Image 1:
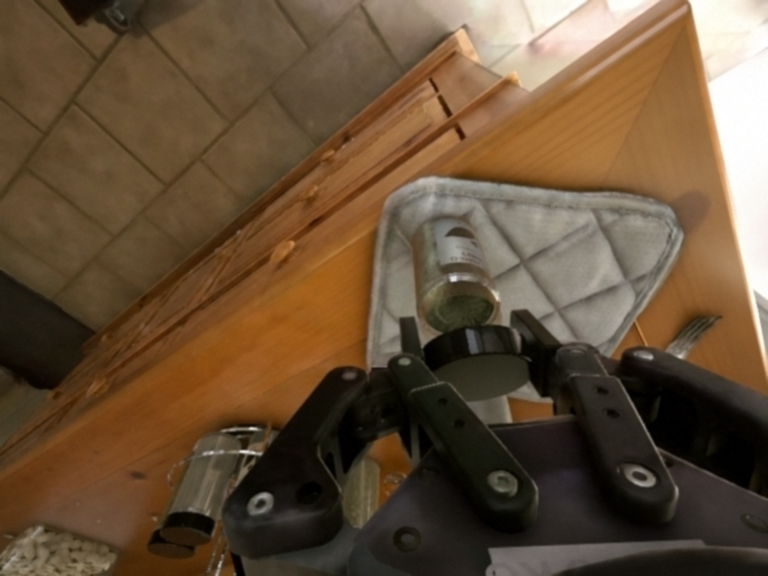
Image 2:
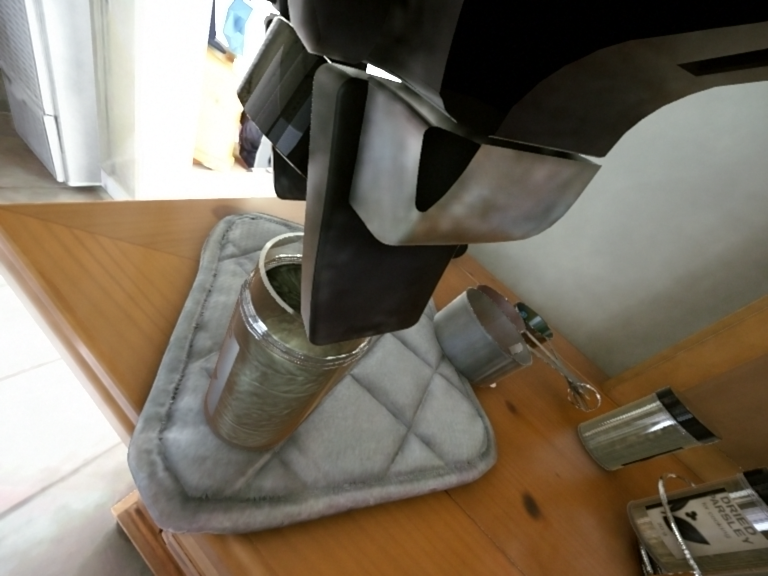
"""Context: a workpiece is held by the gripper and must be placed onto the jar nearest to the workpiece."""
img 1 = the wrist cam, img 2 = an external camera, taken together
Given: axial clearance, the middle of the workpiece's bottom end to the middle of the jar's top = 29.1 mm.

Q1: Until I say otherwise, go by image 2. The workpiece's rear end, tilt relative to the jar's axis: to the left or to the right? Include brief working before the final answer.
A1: Leading end at (344, 179)
10 mm back along its center line: (375, 139)
If it were straight, that would be at (366, 133)
The difference has a component of 10.1 px to the right
At about 5.36 px/mm, that's 10.1 / 5.36 = 1.9 mm
Its rear end leans asin(1.9 / 10) = 11° that way, so its leading end points to the left
=> right
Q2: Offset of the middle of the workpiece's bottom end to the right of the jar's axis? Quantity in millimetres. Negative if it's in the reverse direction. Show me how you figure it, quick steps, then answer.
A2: Leading end at (344, 179), jar at (331, 277)
Gap along the axis ≈ 29.1 mm
Pushed straight on, it lands at (298, 273)
Its miss has a component of 31.3 px to the left
Scale that way ≈ 3.61 px/mm
Offset = 31.3 / 3.61 = 8.7 mm
=> -8.7
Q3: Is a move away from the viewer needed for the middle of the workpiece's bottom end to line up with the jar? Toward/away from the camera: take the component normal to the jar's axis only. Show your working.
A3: Image 2: leading end at (344, 179), jar at (331, 277)
Image 1: leading end at (471, 353), jar at (461, 325)
Let g be the gap along the axis, d the offset away from image 2's camera, and s the offset to the right in image 2
s ≈ -8.7 mm
In image 2 it looks 19.4 mm out along the axis: 0.79 g + 0.61 d + 0.04 s = 19.4
In image 1 it looks 1.6 mm across the axis (right is positive): 0.75 d - 0.66 s = 1.6
Solving: g = 29.3 mm, d = -5.5 mm
=> yes
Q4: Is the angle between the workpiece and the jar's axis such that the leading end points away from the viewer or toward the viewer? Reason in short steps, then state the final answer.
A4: If it were straight, the workpiece would be seen about 71° from end-on
It's seen about 81° from end-on
Its rear end leans 81 - 71 = 10° away from the viewer, so its leading end points toward the viewer
=> toward
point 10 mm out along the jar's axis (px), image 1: (464, 339)
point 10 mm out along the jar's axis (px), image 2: (346, 252)
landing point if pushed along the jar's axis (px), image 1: (461, 309)
